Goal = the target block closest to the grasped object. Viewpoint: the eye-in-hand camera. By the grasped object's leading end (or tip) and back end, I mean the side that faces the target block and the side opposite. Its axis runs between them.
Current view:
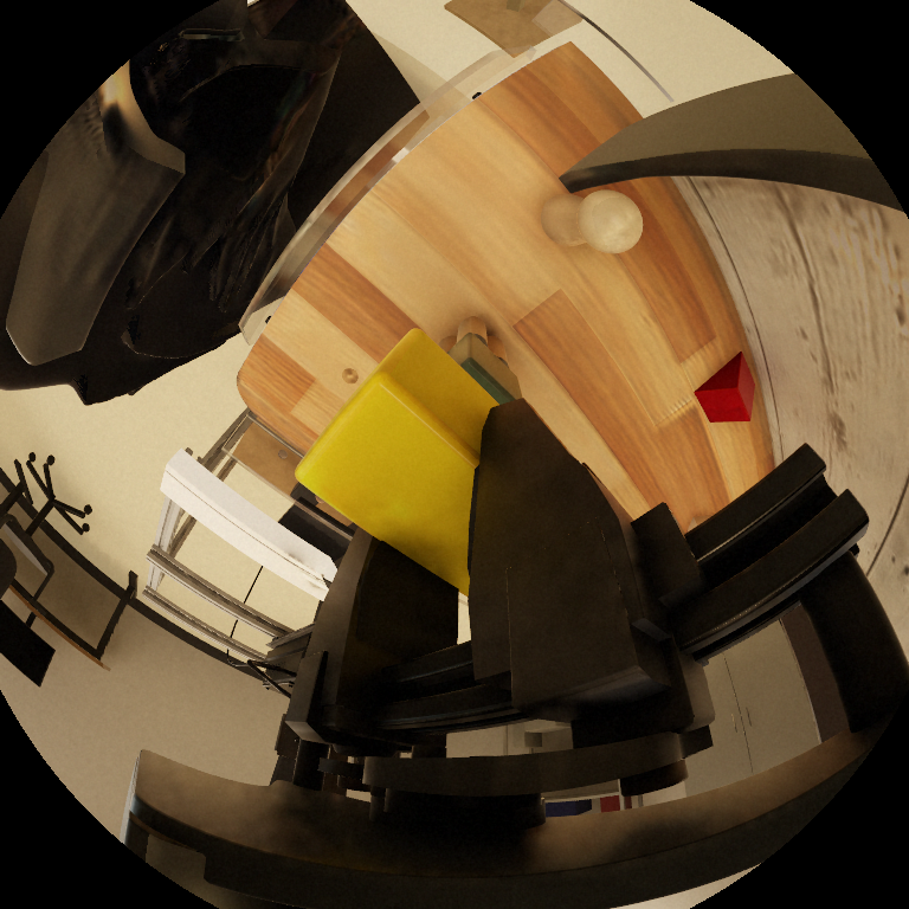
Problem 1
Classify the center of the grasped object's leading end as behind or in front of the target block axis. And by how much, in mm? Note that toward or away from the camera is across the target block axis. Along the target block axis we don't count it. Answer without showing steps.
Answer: 8.7 mm in front
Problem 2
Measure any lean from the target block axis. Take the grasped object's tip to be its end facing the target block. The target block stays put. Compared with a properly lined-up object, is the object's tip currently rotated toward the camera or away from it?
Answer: The tip is rotated 3° away from the camera.
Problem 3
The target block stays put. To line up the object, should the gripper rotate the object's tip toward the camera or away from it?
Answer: Rotate the tip 3° toward the camera.
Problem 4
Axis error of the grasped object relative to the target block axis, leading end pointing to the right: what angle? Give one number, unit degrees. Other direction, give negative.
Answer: 3
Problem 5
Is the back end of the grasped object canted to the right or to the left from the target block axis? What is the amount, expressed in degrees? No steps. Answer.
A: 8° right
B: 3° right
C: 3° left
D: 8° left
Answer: C
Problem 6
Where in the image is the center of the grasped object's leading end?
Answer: (469, 450)
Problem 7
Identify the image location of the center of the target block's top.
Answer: (468, 413)
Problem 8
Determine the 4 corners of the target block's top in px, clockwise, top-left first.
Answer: (409, 413), (470, 356), (528, 413), (467, 460)
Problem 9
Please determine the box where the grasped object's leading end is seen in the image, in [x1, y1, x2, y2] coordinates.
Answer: [342, 323, 584, 538]
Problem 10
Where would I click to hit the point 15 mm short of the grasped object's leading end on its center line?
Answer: (464, 488)
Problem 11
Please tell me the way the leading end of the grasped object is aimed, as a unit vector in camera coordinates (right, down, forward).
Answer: [0.10, -0.56, 0.82]
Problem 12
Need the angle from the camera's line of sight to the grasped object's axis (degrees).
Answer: 34
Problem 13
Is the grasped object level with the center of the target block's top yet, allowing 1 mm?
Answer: No
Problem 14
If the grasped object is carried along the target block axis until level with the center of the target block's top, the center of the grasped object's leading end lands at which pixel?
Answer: (469, 390)
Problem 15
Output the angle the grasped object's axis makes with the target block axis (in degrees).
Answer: 4
